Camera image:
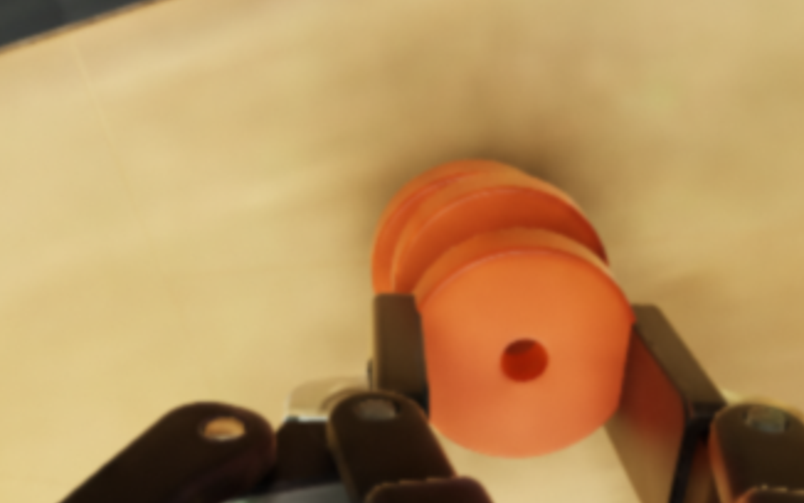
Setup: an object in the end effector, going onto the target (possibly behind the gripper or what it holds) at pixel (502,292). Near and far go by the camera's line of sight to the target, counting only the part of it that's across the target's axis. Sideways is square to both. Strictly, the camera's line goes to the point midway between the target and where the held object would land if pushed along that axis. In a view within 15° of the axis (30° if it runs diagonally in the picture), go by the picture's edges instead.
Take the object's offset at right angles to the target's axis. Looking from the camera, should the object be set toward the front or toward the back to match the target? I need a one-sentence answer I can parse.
It should be set toward the front.

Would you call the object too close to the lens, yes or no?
No

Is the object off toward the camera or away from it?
away
